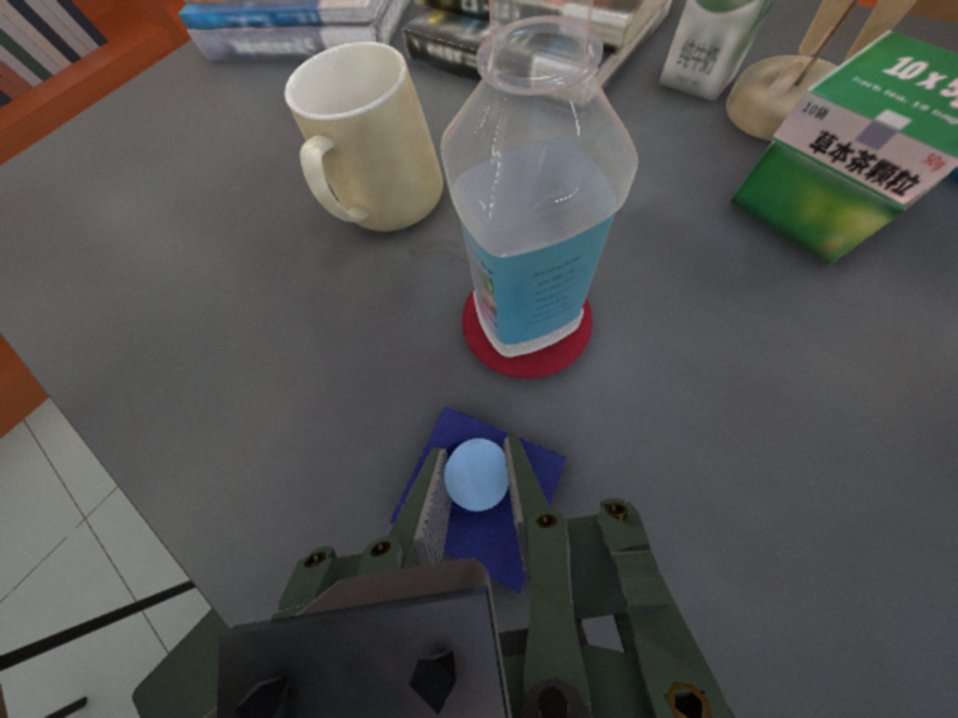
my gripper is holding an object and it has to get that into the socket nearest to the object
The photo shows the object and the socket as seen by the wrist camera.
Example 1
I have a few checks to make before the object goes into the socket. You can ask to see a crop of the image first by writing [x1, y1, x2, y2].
[400, 390, 560, 550]
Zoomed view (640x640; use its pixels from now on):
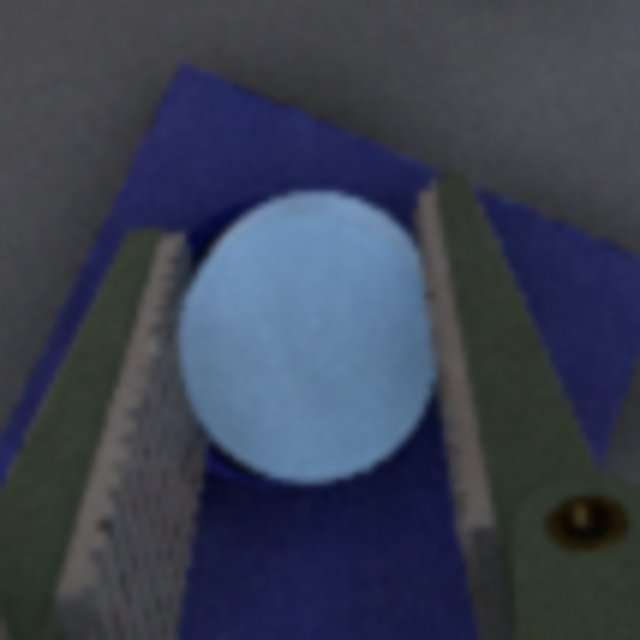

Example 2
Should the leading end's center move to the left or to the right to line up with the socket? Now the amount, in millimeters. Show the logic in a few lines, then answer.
Leading end at (317, 313), socket at (275, 335)
Gap along the axis ≈ 6.7 mm
Pushed straight in, it lands at (322, 317)
Its miss has a component of 47.0 px to the right
Scale that way ≈ 7.32 px/mm
Offset = 47.0 / 7.32 = 6.4 mm
So: left, 6.4 mm

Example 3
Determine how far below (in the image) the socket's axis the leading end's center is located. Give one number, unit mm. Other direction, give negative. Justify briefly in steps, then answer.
Leading end at (317, 313), socket at (275, 335)
Gap along the axis ≈ 6.7 mm
Pushed straight in, it lands at (322, 317)
Its miss has a component of 18.7 px toward the top of the picture
Scale that way ≈ 7.78 px/mm
Offset = 18.7 / 7.78 = 2.4 mm
So: -2.4

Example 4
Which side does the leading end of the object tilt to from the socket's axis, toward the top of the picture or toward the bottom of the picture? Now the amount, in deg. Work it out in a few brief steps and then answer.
Leading end at (317, 313)
10 mm back along its center line: (311, 331)
If it were straight, that would be at (308, 308)
The difference has a component of 22.0 px toward the bottom of the picture
At about 8.51 px/mm, that's 22.0 / 8.51 = 2.6 mm
Its rear end leans asin(2.6 / 10) = 15° that way, so its leading end points toward the top of the picture
So: up, 15°
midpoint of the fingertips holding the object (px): (312, 293)
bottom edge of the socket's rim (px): (273, 486)
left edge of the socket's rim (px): (141, 336)
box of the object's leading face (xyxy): [198, 191, 437, 439]
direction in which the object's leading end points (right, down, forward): [0.07, 0.12, 0.99]
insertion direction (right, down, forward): [0.11, 0.37, 0.92]
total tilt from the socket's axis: 15°
